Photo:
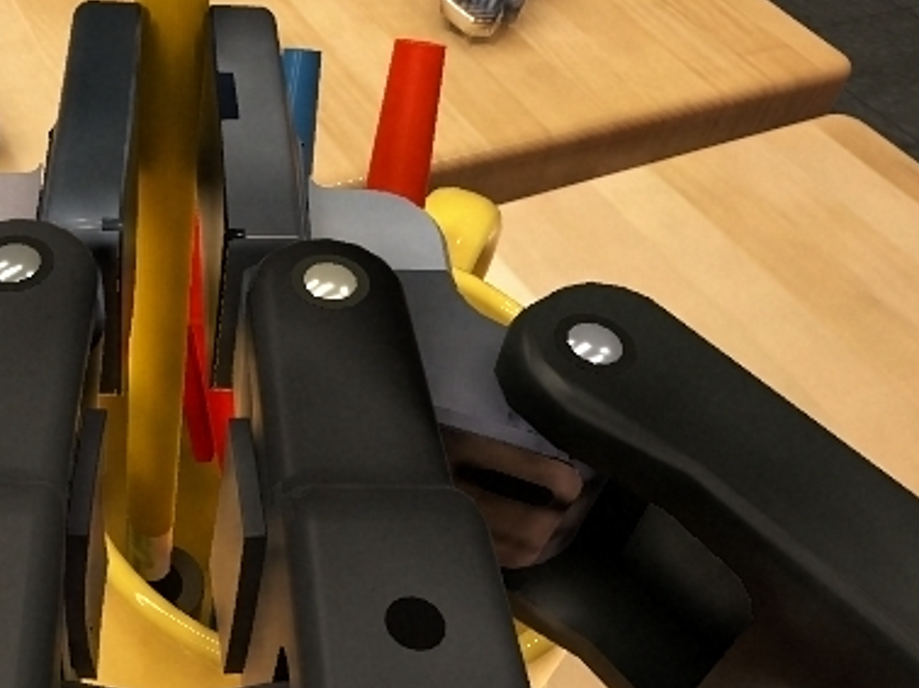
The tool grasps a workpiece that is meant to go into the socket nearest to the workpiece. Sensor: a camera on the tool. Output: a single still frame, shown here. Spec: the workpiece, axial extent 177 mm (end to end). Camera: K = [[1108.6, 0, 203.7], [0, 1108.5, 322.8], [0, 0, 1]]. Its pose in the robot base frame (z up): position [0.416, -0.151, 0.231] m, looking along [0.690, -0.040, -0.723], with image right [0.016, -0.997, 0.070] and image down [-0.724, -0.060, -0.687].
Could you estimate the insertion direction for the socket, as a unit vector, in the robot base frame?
[0.00, 0.00, -1.00]

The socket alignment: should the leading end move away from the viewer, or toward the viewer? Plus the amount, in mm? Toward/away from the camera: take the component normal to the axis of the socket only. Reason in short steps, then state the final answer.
Leading end at (148, 562), socket at (159, 581)
Gap along the axis ≈ 11.6 mm
Pushed straight in, it lands at (145, 596)
Its miss has a component of 15.5 px toward the viewer
Scale that way ≈ 4.88 px/mm
Offset = 15.5 / 4.88 = 3.2 mm
So: 3.2 mm away

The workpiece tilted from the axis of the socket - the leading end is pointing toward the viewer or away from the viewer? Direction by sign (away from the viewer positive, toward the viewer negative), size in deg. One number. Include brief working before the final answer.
Leading end at (148, 562)
50 mm back along its center line: (156, 376)
If it were straight, that would be at (159, 374)
The difference has a component of 2.5 px toward the viewer
At about 5.37 px/mm, that's 2.5 / 5.37 = 0.5 mm
Its tail end leans asin(0.5 / 50) = 1° that way, so its leading end points away from the viewer
So: 1

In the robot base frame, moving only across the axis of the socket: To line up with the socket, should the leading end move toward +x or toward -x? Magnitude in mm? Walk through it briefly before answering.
Move to the right ≈ 2.4 mm, along [-0.02, -1.00, 0.00]
Move away from the viewer ≈ 3.2 mm, along [1.00, -0.02, 0.00]
x: 2.4 × -0.02 + 3.2 × 1.0 = 3.2 mm
So: 3.2 mm +x

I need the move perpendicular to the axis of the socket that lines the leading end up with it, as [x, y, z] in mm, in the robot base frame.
[3.1, -2.4, 0.0]
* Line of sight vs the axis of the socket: 30 degrees
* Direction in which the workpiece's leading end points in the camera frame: [-0.06, 0.68, 0.73]
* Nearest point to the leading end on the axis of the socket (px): (162, 547)
